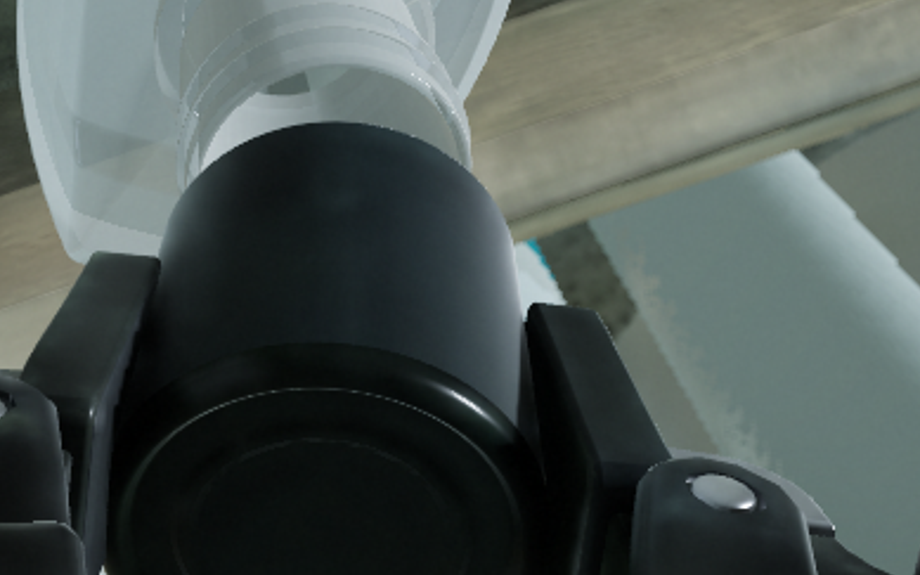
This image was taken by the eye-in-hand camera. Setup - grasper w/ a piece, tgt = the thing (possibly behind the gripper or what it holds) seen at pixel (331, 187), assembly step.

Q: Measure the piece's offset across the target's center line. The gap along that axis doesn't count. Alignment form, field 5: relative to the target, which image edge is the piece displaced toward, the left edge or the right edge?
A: Left edge

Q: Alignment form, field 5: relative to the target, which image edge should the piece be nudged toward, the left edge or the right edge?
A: Right edge

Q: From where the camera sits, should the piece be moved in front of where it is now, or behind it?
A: in front

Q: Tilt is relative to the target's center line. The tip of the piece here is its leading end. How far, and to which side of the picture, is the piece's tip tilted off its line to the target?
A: 10.3° to the right
